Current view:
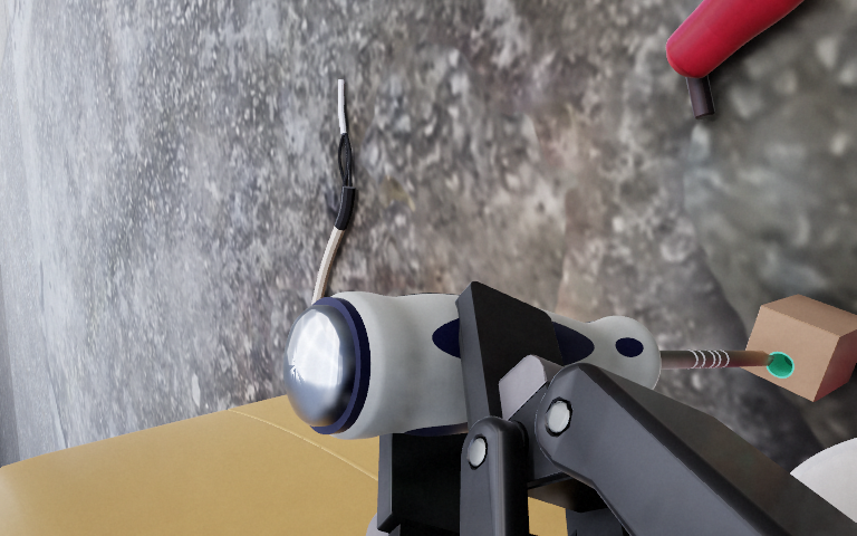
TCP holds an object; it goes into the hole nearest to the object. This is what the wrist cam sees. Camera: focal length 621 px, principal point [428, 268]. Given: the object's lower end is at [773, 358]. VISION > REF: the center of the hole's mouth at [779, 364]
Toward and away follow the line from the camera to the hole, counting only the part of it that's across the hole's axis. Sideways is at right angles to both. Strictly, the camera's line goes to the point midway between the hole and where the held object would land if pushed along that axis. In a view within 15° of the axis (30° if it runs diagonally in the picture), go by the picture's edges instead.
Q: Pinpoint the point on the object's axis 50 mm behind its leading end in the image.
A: [712, 359]
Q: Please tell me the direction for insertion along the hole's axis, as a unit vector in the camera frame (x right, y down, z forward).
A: [0.77, -0.09, 0.63]
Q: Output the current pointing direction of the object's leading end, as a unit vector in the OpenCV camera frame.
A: [0.78, 0.08, 0.62]
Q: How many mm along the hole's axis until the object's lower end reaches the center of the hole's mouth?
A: 9.4 mm
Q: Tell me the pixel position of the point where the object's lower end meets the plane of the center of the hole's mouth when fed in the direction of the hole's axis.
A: [782, 354]
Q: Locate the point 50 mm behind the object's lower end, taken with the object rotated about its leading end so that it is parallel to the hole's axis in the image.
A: [714, 384]
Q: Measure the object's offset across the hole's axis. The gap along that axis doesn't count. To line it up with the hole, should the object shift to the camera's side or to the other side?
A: the other side
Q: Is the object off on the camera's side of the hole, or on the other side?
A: the camera's side
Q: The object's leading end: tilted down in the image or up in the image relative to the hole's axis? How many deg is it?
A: Down, 9°
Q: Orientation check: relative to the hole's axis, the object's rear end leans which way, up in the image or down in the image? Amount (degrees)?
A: Up, 9°
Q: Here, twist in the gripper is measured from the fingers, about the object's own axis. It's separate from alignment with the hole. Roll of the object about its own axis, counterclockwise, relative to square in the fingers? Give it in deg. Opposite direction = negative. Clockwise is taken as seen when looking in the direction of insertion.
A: 29
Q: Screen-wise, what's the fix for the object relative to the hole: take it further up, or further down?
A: Take it further down on the screen.
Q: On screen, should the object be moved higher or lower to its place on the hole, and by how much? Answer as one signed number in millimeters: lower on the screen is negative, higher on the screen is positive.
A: -3.5 mm
